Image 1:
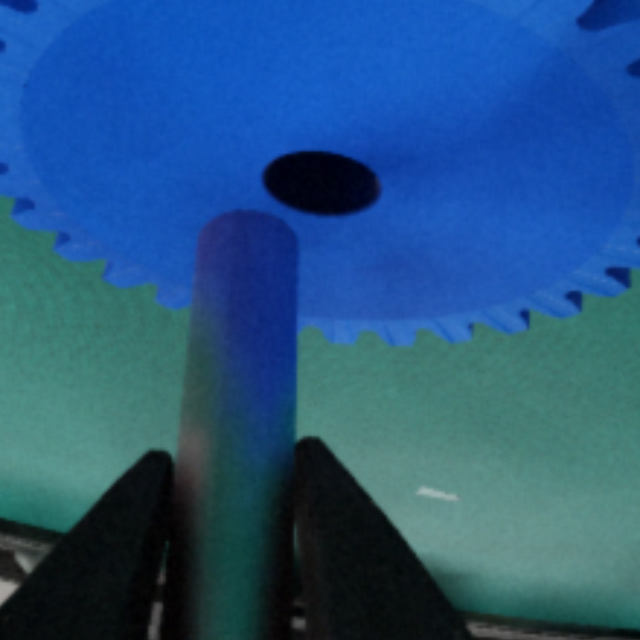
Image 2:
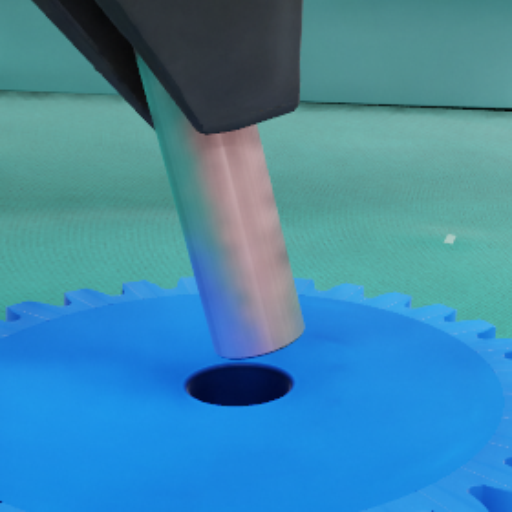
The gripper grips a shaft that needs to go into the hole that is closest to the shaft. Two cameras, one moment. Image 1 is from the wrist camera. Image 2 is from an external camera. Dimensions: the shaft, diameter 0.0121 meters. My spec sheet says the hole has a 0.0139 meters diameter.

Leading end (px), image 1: (247, 243)
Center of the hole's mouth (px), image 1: (321, 185)
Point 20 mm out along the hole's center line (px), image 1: (301, 331)
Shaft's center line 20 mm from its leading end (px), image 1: (240, 380)
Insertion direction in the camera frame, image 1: [0.14, -0.84, 0.53]
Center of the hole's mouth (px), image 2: (240, 383)
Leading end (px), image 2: (260, 340)
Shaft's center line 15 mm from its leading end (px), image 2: (234, 237)
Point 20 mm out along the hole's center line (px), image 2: (245, 251)
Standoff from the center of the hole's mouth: 9.7 mm
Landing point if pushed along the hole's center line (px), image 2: (257, 405)
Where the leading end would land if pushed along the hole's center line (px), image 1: (259, 175)
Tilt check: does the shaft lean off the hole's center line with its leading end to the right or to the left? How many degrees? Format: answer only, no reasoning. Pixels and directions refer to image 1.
5 degrees left
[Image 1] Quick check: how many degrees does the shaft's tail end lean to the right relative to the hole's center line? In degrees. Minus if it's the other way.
+5
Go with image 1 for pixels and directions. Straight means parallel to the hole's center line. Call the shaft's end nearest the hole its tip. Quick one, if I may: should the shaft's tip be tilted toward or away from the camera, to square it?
Toward
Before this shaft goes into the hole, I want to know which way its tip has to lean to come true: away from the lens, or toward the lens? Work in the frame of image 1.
Toward the lens
